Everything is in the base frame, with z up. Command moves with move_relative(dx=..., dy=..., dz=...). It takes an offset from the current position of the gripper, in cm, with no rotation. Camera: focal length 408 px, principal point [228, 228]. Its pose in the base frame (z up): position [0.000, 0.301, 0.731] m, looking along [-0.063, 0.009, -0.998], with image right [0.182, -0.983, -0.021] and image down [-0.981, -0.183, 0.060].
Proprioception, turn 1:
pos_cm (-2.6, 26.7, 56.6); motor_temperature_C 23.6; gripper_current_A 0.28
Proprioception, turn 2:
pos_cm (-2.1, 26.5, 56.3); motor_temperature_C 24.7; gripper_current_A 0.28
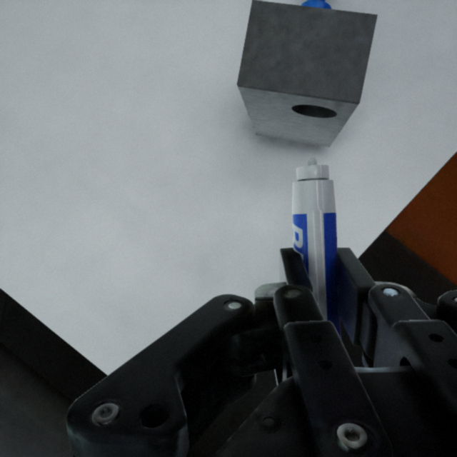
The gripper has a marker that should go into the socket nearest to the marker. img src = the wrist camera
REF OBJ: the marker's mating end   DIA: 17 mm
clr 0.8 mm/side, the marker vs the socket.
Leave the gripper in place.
move_relative(dx=0.0, dy=0.0, dz=0.0)
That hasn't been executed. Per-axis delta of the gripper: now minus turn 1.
(0.5, -0.2, -0.3)
